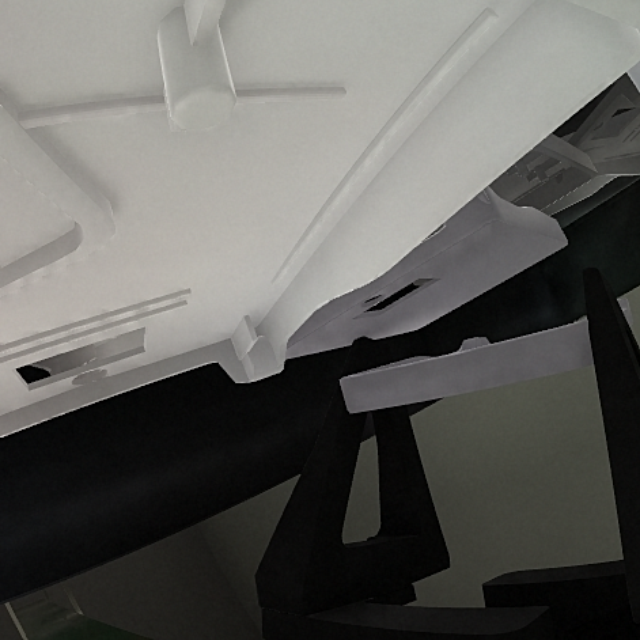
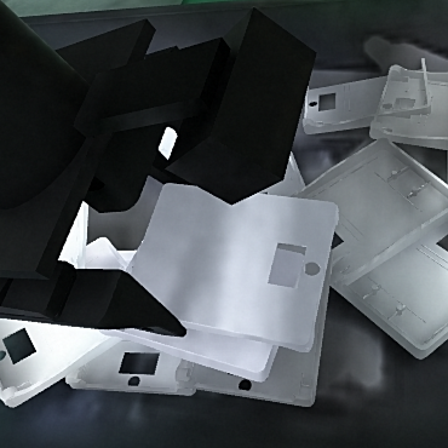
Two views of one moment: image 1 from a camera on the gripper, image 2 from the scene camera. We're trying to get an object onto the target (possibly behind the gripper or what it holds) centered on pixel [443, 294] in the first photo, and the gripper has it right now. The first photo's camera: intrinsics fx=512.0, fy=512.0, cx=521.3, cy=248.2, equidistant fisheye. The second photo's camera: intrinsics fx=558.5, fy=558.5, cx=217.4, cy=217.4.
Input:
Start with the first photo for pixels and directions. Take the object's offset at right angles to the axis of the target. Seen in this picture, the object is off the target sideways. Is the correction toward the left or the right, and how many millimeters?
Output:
Toward the left, 11.5 mm

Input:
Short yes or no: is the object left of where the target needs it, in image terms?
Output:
No

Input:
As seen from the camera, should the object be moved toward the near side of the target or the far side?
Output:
near

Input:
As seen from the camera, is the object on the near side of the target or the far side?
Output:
far

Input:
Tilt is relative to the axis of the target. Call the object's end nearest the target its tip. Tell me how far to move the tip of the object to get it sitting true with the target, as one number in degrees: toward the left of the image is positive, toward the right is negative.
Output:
13°

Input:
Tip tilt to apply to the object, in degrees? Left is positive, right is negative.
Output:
+13°

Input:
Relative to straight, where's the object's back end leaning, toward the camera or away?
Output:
It's leaning away from the camera.

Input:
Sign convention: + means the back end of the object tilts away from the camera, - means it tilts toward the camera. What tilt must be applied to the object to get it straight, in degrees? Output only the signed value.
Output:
-4
